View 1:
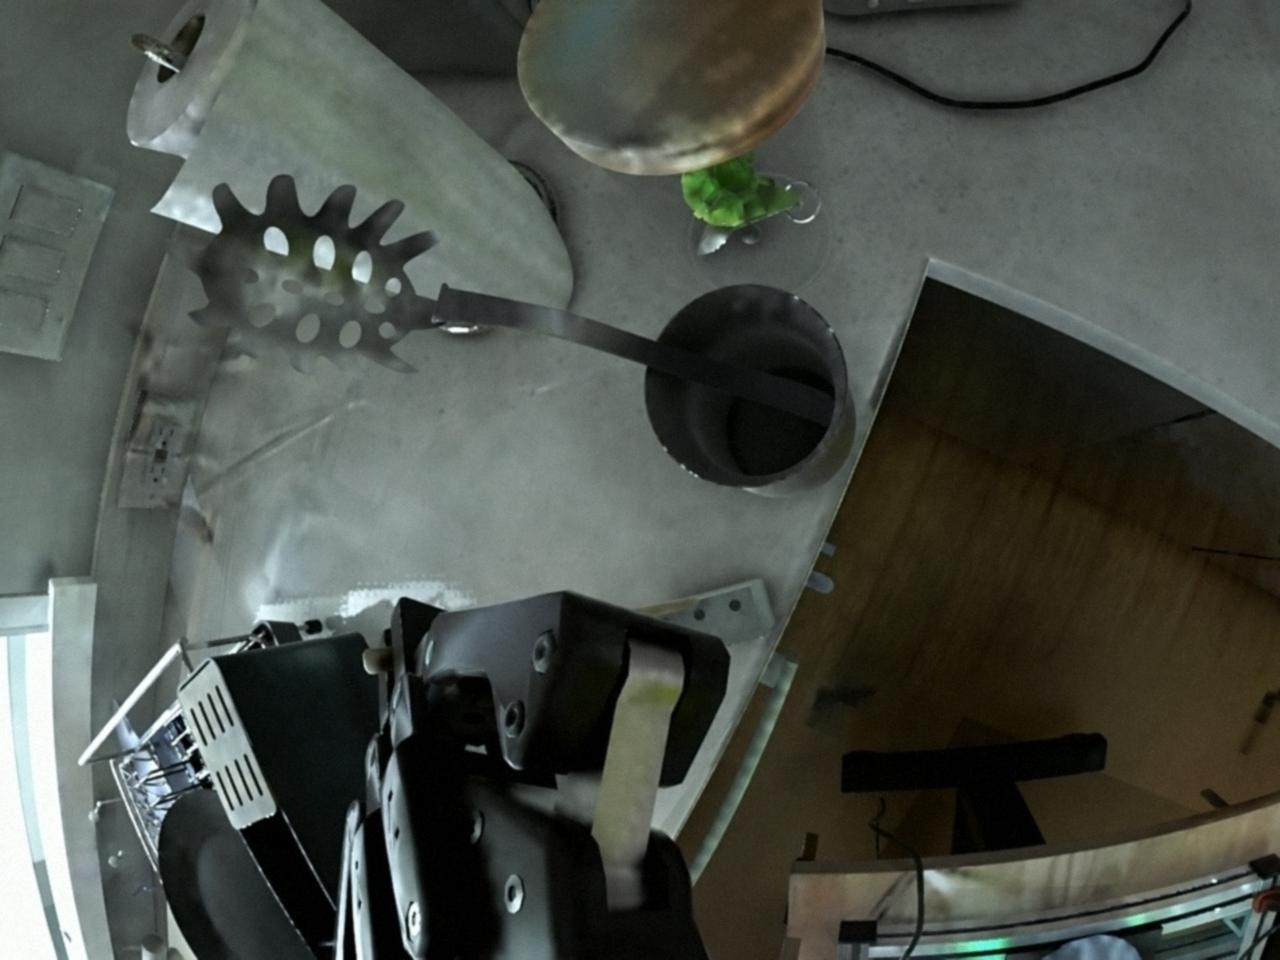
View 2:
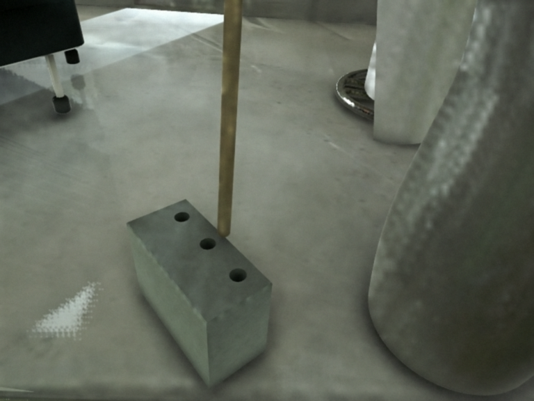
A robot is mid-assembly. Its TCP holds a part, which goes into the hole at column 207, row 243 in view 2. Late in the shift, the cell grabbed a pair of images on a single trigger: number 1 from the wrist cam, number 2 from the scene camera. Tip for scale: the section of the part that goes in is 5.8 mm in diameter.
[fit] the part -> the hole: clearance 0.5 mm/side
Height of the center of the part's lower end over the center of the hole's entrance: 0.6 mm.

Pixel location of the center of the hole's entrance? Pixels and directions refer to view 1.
(699, 614)
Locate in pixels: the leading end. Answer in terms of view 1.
(694, 601)
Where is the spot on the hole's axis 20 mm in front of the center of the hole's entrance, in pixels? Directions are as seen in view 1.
(690, 620)
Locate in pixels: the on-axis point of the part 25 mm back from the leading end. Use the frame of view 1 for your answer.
(679, 604)
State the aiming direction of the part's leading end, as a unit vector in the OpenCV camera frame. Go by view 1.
[0.41, 0.10, 0.91]
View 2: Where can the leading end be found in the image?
(223, 234)
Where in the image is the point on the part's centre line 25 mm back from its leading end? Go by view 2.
(225, 184)
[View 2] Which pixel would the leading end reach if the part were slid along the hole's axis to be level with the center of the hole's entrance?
(223, 235)
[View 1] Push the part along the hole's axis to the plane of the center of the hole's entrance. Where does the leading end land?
(695, 600)
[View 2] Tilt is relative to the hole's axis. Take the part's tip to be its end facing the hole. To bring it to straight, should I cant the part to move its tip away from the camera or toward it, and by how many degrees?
Tip away from the camera, 5°
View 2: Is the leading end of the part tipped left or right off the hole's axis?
left
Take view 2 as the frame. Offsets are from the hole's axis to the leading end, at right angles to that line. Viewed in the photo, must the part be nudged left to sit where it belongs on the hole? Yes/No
Yes
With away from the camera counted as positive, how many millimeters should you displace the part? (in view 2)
-4.7 mm
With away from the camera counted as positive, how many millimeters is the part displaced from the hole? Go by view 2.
4.7 mm
